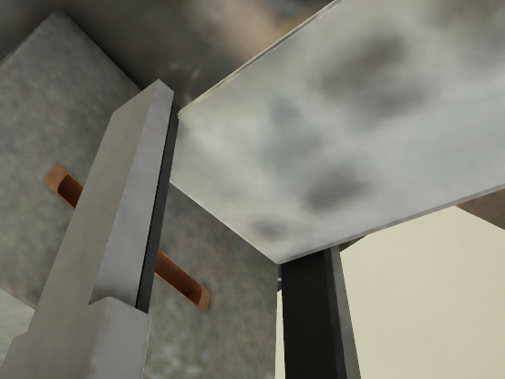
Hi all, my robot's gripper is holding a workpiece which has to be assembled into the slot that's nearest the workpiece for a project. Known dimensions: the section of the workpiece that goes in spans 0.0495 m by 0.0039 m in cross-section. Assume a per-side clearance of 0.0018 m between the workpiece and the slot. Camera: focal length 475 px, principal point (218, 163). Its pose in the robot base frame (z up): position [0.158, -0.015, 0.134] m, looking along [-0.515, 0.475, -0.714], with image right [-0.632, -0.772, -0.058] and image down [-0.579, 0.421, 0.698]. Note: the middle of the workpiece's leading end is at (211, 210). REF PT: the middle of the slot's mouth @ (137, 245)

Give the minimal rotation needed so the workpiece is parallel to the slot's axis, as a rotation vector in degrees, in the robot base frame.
[5, 0, -4]

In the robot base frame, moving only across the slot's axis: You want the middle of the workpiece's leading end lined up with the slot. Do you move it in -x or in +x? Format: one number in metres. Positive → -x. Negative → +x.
0.003

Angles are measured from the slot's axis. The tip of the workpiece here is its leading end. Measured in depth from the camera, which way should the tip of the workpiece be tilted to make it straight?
Toward the camera

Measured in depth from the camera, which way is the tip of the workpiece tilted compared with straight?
Away from the camera

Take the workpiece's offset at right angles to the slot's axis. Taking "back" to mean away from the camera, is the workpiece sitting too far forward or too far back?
too far forward

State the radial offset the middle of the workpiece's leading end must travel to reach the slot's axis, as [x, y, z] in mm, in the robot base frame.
[-2.6, 0.0, -3.3]

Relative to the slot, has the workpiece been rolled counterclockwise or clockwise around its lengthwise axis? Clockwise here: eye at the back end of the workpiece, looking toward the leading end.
Counterclockwise

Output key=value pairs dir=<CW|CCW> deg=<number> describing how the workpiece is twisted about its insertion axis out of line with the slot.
dir=CCW deg=3
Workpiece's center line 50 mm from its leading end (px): (419, 108)
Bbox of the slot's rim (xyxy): [59, 176, 201, 303]
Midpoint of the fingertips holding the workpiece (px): (238, 183)
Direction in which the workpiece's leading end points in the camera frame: [-0.72, 0.40, 0.57]
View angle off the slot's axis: 49°
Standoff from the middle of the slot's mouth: 0.028 m
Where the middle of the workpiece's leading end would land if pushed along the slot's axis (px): (127, 251)
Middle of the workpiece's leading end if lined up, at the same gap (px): (219, 205)
